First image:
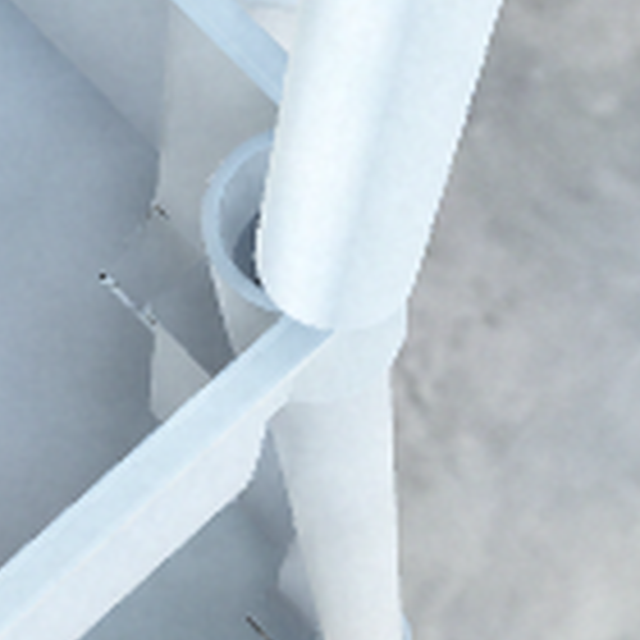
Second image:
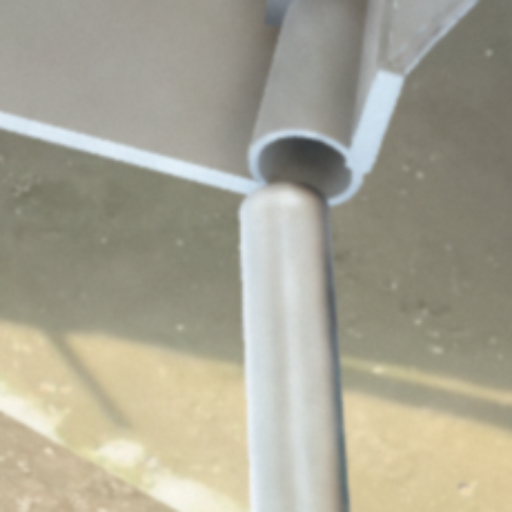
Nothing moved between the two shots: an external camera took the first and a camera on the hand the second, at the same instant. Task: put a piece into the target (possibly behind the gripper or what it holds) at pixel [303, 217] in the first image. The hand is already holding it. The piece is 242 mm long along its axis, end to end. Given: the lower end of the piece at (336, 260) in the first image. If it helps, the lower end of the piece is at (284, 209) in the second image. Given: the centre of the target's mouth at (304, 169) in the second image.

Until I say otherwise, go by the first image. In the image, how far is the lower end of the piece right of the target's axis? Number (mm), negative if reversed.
2.4
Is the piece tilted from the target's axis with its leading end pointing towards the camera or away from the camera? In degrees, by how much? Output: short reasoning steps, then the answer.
Leading end at (336, 260)
30 mm back along its center line: (380, 76)
If it were straight, that would be at (323, 139)
The difference has a component of 60.4 px away from the camera
At about 12.27 px/mm, that's 60.4 / 12.27 = 4.9 mm
Its tail end leans asin(4.9 / 30) = 9° that way, so its leading end points towards the camera
=> 9 deg towards
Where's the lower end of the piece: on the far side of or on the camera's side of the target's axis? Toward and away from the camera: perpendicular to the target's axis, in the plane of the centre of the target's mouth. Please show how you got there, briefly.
The first image: leading end at (336, 260), target at (303, 217)
The second image: leading end at (284, 209), target at (304, 169)
Let g be the gap along the axis, d the offset away from the first image's camera, and s the offset to the right in the first image
s ≈ 2.4 mm
In the first image it looks -4.1 mm out along the axis: 0.33 g + 0.95 d - 0.02 s = -4.1
In the second image it looks 6.7 mm out along the axis: 0.77 g - 0.5 d + 0.39 s = 6.7
Solving: g = 3.8 mm, d = -5.6 mm
=> Camera's side
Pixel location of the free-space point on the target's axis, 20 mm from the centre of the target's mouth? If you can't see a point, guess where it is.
(291, 138)
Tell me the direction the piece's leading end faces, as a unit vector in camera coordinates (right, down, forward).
[-0.21, 0.43, 0.88]
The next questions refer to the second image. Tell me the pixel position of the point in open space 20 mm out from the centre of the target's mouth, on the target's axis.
(279, 270)
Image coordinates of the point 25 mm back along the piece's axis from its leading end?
(291, 340)
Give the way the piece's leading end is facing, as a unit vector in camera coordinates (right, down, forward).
[-0.02, -0.88, 0.48]
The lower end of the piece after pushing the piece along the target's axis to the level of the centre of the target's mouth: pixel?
(289, 190)
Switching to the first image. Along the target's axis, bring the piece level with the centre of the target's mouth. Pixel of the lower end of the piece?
(337, 273)
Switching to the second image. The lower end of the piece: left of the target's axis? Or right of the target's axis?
Left
